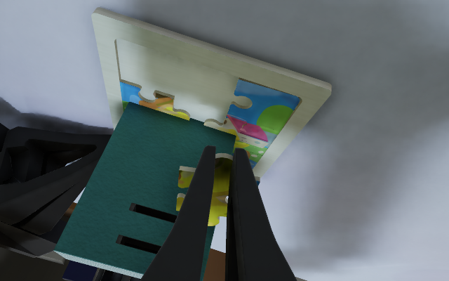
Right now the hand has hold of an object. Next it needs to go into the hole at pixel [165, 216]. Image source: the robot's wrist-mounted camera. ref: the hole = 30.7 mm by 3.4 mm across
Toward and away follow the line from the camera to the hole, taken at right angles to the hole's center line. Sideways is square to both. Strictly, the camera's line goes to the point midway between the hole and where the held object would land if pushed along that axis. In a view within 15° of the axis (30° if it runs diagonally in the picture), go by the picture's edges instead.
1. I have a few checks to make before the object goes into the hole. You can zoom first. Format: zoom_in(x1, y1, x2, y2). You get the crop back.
zoom_in(70, 70, 280, 280)
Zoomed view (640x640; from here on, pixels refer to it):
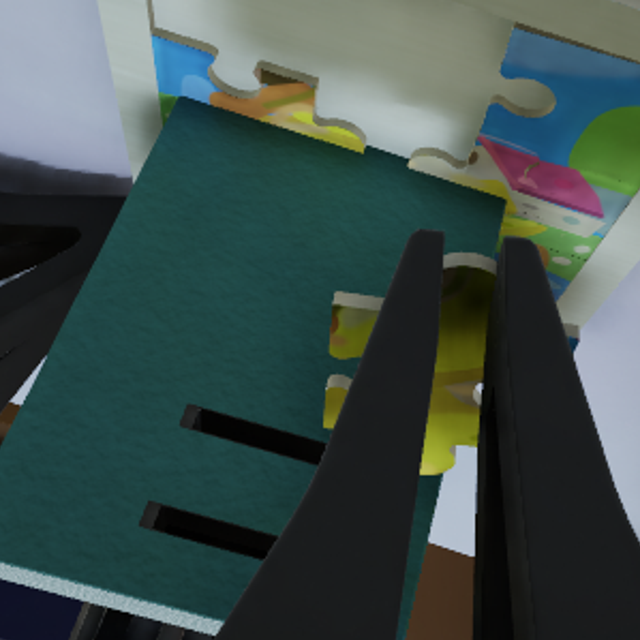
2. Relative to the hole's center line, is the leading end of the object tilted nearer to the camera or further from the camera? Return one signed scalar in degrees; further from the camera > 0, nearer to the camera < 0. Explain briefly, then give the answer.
Leading end at (419, 468)
30 mm back along its center line: (447, 359)
If it were straight, that would be at (464, 407)
The difference has a component of 38.2 px further from the camera
At about 7.63 px/mm, that's 38.2 / 7.63 = 5.0 mm
Its rear end leans asin(5.0 / 30) = 10° that way, so its leading end points nearer to the camera
=> -10
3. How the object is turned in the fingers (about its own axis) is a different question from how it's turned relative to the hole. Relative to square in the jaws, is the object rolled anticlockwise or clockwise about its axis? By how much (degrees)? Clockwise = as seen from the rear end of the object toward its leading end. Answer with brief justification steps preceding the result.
Across its leading end, its midline runs from (396, 465) to (442, 471)
Square in the fingers, that would run from (396, 465) to (442, 470)
So it's rolled about 1° clockwise
=> 1° clockwise
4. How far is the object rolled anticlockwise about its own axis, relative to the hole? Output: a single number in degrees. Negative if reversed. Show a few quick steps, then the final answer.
Across its leading end, its midline runs from (396, 465) to (442, 471)
Matched to the hole, that would run from (396, 462) to (441, 473)
So it's rolled about 7° anticlockwise
=> 7
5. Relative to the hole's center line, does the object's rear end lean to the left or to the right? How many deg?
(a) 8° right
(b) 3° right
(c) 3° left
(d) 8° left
d
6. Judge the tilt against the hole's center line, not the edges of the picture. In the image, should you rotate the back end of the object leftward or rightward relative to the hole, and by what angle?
Rightward, 8°
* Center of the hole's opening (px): (291, 445)
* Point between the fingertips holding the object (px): (469, 258)
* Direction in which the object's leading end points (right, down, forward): [-0.16, 0.66, 0.73]
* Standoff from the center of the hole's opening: 8.6 mm
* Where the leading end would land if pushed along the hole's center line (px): (409, 481)
